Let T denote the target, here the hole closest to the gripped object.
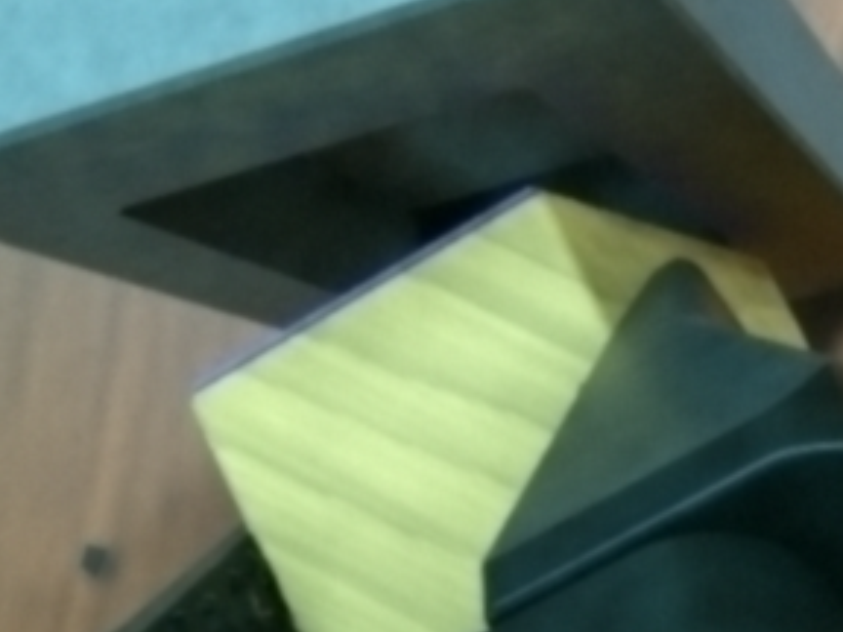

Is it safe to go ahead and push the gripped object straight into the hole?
No. Tilt the gripped object's rear end 14° left, pivoting on its leading end. Turn it 3° clockwise, as seen from its rear end. Move the gripped object 2 mm left. Then guide it straight in.
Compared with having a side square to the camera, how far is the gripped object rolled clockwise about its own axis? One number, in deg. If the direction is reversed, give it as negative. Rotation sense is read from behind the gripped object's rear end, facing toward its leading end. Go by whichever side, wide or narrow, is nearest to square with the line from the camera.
-17
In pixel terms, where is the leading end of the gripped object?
(513, 310)
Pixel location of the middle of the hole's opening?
(473, 231)
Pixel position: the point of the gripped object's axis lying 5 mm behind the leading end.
(538, 361)
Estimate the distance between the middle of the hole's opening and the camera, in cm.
18.4 cm
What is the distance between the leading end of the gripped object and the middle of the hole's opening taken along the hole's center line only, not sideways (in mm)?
7
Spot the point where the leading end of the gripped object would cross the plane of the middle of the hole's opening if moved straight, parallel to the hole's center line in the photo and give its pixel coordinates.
(495, 228)
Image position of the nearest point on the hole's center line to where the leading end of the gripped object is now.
(491, 314)
